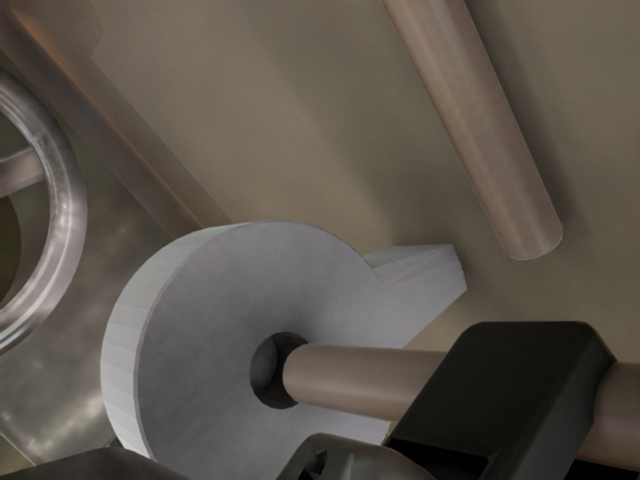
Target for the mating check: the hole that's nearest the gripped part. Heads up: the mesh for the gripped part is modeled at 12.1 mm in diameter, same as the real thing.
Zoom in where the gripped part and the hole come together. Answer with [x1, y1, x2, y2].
[210, 230, 460, 480]
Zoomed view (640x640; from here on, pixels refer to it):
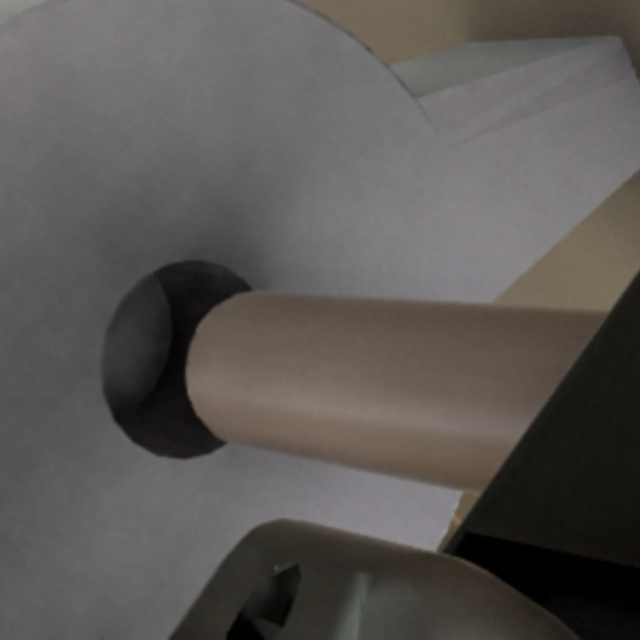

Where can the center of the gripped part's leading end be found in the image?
(247, 368)

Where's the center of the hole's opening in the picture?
(189, 359)

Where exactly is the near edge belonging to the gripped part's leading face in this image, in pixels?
(182, 351)

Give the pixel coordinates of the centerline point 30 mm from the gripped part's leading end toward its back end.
(487, 398)

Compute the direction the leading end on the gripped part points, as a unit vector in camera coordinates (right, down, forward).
[-0.53, 0.10, 0.84]

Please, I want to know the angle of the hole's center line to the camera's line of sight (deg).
30 degrees

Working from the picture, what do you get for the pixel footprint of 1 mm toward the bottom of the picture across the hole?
12.6

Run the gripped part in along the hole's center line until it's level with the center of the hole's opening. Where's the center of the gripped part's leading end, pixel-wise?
(210, 359)

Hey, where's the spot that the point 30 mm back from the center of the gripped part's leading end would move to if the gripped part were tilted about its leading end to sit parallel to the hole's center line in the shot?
(484, 426)

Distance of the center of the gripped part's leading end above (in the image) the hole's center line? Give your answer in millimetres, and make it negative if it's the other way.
0.4

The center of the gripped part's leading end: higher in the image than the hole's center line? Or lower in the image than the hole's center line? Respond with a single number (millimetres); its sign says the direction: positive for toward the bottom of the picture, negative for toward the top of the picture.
-0.4

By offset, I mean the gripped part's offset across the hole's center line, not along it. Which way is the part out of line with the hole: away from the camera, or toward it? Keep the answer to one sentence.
It is out of line away from the camera.

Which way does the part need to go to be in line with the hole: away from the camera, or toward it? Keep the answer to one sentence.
It needs to go toward the camera.

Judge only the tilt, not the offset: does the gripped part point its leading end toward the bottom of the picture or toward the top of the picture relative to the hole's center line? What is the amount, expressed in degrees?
down, 3 degrees

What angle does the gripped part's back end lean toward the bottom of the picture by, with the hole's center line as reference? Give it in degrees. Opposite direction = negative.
-3
